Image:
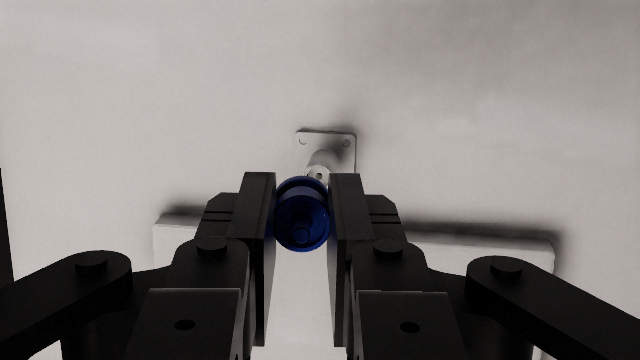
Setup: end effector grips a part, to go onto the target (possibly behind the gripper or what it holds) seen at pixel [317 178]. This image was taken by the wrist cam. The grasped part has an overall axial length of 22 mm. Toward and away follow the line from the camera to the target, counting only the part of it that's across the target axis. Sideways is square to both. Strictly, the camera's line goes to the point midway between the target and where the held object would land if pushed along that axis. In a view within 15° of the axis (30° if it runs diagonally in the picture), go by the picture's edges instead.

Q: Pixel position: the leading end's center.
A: x=301, y=204
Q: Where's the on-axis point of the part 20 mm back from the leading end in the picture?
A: x=301, y=233
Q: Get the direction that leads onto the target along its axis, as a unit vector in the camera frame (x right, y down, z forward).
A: [0.12, -0.31, 0.94]
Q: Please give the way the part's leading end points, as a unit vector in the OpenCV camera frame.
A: [-0.02, -0.27, 0.96]
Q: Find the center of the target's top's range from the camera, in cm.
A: 19.3 cm
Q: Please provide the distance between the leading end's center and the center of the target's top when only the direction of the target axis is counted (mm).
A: 25.3 mm
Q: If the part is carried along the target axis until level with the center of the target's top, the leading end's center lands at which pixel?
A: x=315, y=171
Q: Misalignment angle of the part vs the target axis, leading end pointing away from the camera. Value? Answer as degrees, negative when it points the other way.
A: 5
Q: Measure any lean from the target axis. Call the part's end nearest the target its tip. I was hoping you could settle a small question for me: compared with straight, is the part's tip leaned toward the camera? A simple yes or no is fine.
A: No
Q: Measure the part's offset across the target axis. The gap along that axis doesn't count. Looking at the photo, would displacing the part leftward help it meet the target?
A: No
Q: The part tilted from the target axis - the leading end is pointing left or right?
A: left
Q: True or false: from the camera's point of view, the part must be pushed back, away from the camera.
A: True
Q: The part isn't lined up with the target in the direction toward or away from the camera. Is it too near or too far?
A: Too near
